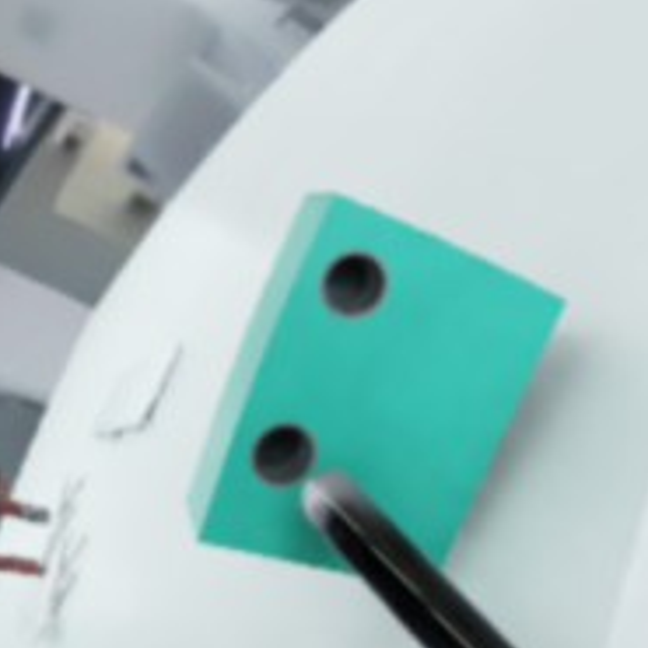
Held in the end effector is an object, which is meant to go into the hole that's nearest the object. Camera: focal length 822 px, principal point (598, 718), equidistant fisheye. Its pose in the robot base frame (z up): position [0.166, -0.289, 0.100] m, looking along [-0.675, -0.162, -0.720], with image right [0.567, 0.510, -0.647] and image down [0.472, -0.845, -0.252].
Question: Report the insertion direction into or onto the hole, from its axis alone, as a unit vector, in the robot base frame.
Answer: [-1.00, 0.09, 0.00]
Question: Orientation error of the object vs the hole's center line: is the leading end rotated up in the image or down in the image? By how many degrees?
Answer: 20° up
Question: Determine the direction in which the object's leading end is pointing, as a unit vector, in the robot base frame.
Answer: [-0.90, 0.19, 0.40]
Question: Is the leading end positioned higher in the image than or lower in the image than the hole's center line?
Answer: lower
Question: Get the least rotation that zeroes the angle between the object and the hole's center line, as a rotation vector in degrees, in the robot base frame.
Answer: [-2, -23, 6]
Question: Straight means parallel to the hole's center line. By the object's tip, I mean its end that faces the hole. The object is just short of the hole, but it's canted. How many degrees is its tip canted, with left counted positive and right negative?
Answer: +13°
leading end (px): (320, 489)
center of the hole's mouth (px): (283, 455)
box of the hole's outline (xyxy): [254, 426, 312, 483]
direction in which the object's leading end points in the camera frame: [-0.67, -0.68, 0.29]
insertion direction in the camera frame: [-0.52, -0.55, 0.66]
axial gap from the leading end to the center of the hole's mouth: 10.6 mm
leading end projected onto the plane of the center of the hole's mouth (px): (308, 472)
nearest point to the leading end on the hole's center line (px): (295, 471)
